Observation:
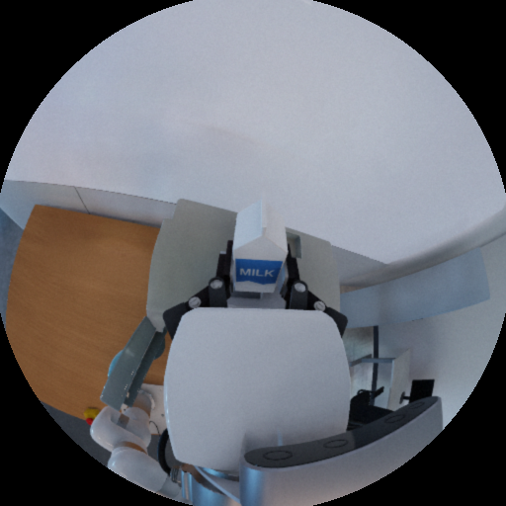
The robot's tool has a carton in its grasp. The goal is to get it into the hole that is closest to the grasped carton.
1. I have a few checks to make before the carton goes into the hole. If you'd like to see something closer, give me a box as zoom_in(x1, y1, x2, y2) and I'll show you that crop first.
zoom_in(180, 200, 310, 330)
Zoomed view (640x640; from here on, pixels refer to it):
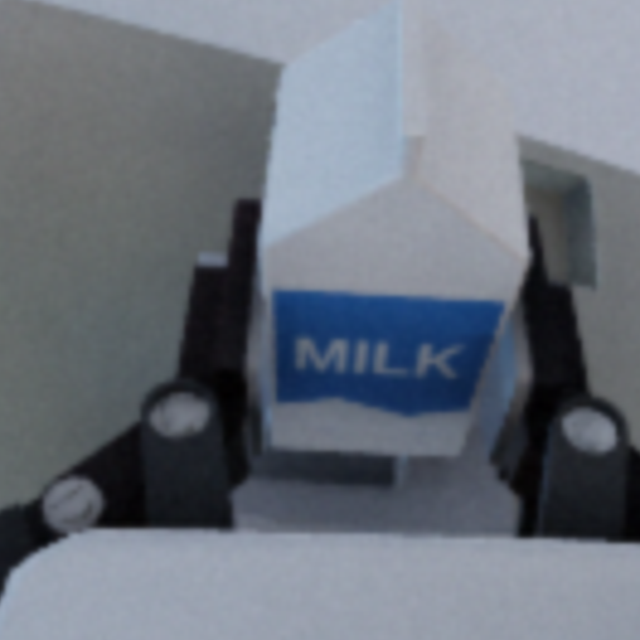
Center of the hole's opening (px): x=316, y=397
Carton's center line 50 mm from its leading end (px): x=385, y=238
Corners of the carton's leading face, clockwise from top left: x=284, y=293, x=454, y=303, x=459, y=458, x=270, y=448
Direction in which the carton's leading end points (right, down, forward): [-0.06, 0.60, 0.80]

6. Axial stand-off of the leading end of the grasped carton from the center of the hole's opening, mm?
Hard to tell at this size: roughly 9 to 32 mm. A closer look would help.
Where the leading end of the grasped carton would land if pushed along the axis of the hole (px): x=364, y=394

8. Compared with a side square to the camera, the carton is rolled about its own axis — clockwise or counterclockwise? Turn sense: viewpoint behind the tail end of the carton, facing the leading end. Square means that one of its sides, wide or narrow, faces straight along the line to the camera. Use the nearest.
Counterclockwise

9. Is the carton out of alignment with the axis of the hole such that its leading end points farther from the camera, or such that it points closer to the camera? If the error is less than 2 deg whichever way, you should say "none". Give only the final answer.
Closer

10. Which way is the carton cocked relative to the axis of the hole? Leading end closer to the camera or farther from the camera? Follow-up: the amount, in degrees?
Closer, 5 deg

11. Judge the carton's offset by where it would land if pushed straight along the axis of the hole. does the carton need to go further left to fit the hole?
yes

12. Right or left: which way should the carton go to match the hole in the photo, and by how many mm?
Left, 11.6 mm
